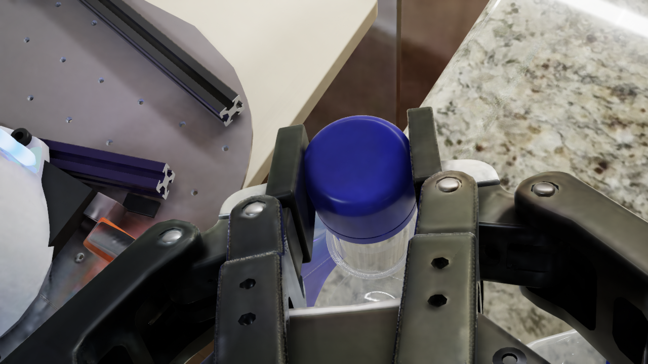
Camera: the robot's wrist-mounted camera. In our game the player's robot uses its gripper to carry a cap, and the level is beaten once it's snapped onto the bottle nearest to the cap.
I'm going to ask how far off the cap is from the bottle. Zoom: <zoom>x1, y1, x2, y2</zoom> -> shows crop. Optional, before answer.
<zoom>250, 110, 420, 280</zoom>
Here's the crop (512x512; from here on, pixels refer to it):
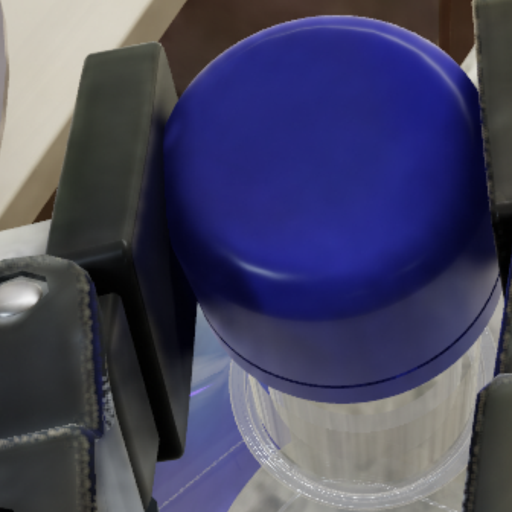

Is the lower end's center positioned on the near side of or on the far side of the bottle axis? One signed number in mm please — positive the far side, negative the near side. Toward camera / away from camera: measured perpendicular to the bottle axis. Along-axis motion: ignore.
+0.3

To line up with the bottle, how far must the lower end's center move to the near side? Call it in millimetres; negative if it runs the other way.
+0.3

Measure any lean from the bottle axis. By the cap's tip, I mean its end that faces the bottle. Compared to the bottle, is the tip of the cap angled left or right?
Right.

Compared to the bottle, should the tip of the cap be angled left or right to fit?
Left.

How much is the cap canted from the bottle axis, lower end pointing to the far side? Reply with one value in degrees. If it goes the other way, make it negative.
-6

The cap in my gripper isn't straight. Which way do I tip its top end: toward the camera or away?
Toward the camera.

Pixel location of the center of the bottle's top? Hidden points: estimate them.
(359,314)

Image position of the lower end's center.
(350,261)

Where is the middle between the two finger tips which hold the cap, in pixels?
(328,111)

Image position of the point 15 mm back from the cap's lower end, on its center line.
(329,185)

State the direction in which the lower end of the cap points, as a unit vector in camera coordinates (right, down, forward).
[0.18, 0.47, 0.86]

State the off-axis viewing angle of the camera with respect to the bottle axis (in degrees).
20

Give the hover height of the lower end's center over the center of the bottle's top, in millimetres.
14.4

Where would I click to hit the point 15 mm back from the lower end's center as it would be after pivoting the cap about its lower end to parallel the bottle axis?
(343,199)

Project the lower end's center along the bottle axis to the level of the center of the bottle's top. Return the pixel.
(355,312)
